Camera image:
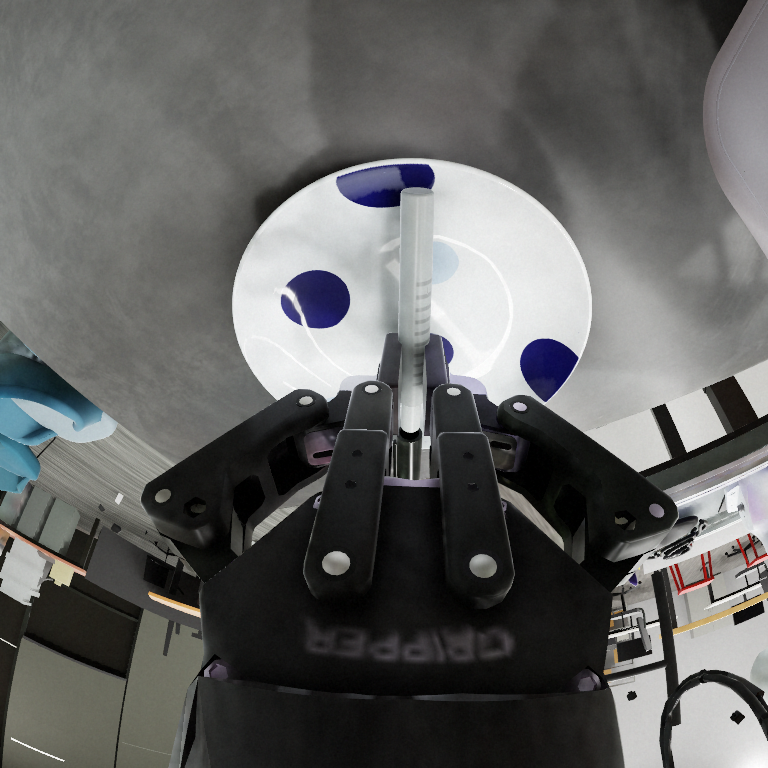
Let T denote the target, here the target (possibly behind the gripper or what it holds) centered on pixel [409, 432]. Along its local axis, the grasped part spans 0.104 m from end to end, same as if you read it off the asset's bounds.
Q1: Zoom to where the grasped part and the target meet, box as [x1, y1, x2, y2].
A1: [350, 350, 450, 450]
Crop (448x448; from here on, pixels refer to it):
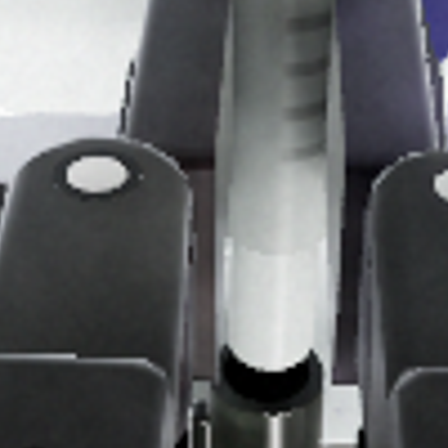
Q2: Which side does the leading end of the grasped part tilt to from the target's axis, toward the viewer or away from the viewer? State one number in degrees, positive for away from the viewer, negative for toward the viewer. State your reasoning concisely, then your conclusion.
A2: If it were straight, the grasped part would be seen about 46° from end-on
It's seen about 41° from end-on
Its rear end leans 46 - 41 = 5° toward the viewer, so its leading end points away from the viewer
Answer: 5
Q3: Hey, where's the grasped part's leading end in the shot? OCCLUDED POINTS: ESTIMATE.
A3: (270, 337)
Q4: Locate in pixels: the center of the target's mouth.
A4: (266, 371)
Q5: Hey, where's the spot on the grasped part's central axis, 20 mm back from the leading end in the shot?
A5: (276, 197)
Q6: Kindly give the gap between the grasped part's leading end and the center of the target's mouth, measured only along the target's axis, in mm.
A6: 5.0
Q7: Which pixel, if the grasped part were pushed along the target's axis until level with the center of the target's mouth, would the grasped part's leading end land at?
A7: (269, 372)
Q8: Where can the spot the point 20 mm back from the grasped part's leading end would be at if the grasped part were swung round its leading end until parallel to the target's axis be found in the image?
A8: (276, 184)
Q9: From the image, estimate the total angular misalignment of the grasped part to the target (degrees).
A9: 5
